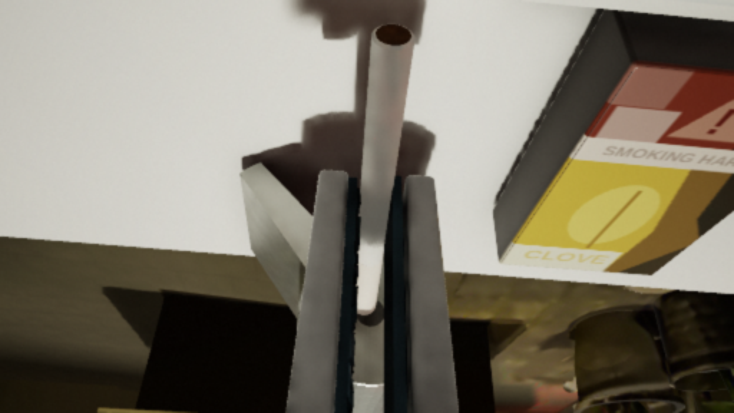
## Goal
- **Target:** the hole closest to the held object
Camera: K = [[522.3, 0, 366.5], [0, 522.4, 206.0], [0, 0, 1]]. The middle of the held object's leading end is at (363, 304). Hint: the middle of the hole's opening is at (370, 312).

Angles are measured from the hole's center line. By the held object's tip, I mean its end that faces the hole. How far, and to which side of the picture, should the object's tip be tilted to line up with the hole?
5° to the left
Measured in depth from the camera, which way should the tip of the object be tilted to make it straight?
Away from the camera
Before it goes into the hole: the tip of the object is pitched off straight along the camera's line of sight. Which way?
Toward the lens
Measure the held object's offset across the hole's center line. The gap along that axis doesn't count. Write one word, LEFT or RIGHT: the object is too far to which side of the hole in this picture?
LEFT
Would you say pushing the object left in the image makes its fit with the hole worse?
Yes
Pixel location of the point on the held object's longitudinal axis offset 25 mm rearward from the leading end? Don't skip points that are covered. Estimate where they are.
(369, 257)
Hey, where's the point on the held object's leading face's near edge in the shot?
(360, 315)
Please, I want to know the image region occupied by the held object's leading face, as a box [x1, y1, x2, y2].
[352, 294, 375, 315]
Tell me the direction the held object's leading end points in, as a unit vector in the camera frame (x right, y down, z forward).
[-0.06, 0.62, 0.78]
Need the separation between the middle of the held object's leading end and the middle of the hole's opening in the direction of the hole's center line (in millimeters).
3.5
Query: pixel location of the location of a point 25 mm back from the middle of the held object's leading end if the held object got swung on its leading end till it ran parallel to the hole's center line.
(374, 265)
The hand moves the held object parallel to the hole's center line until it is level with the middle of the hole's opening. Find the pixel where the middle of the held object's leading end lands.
(362, 309)
